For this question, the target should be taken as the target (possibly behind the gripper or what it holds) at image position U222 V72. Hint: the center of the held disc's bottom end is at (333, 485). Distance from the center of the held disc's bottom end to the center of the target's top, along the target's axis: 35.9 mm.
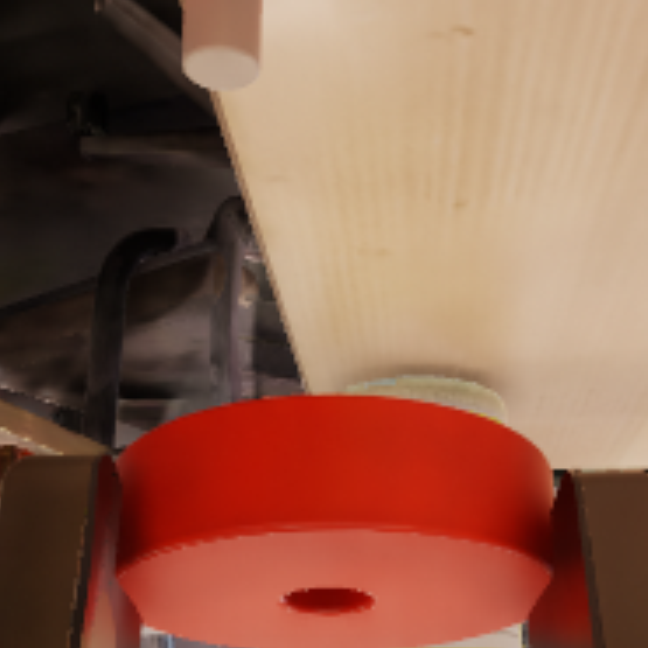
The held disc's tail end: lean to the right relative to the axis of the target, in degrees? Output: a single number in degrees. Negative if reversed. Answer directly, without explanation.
0
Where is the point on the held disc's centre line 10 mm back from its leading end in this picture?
(333, 599)
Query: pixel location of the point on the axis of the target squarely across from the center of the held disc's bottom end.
(213, 473)
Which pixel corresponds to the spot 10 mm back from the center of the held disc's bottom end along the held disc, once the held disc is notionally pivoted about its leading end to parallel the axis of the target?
(332, 603)
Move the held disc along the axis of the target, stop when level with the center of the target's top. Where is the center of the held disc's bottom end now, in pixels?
(333, 100)
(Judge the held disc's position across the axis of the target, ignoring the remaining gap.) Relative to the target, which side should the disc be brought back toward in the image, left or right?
Left
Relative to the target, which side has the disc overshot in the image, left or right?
Right
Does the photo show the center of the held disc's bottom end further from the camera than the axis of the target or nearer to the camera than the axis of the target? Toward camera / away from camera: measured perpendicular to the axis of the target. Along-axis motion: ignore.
Further
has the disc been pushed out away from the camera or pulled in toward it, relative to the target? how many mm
pushed out away from the camera, 4.0 mm
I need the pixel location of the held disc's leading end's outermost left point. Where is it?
(112, 482)
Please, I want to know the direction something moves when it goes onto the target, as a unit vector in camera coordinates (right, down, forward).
[-0.01, -0.98, 0.21]
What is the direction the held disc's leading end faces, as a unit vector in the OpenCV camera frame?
[-0.02, -0.94, 0.35]
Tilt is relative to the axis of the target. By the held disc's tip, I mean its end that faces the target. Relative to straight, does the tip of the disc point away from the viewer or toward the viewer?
away
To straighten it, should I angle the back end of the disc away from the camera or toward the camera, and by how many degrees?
Away from the camera, 8 degrees
